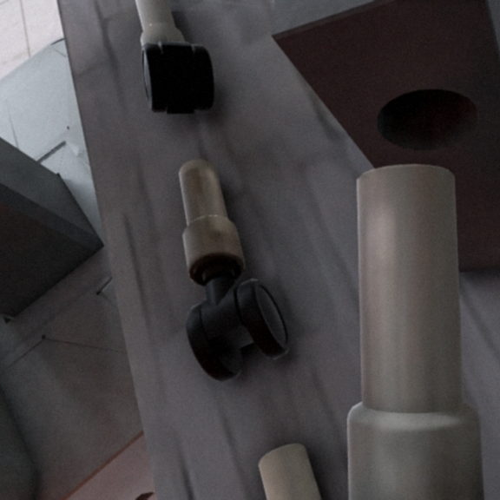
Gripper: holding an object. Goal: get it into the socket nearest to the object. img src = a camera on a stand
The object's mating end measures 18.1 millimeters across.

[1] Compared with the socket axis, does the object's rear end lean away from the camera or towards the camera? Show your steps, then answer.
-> If it were straight, the object would be seen about 61° from end-on
It's seen about 76° from end-on
Its rear end leans 76 - 61 = 15° away from the camera, so its leading end points towards the camera
=> away
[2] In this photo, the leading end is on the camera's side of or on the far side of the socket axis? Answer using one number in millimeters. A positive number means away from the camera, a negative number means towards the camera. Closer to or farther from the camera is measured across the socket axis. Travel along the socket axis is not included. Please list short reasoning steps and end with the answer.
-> Leading end at (405, 176), socket at (427, 122)
Gap along the axis ≈ 18.4 mm
Pushed straight in, it lands at (404, 84)
Its miss has a component of 39.0 px towards the camera
Scale that way ≈ 3.37 px/mm
Offset = 39.0 / 3.37 = 11.6 mm
=> -11.6
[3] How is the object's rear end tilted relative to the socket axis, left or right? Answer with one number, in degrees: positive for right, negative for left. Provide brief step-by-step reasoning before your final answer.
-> Leading end at (405, 176)
30 mm back along its center line: (411, 364)
If it were straight, that would be at (406, 364)
The difference has a component of 3.1 px right
At about 6.74 px/mm, that's 3.1 / 6.74 = 0.5 mm
Its rear end leans asin(0.5 / 30) = 1° that way, so its leading end points left
=> 1
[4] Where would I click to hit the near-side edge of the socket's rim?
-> (427, 88)
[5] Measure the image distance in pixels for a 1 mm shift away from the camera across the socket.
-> 3.0
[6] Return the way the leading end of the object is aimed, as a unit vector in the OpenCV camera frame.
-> [-0.02, -0.99, 0.10]
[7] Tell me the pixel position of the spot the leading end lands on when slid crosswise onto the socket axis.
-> (429, 207)
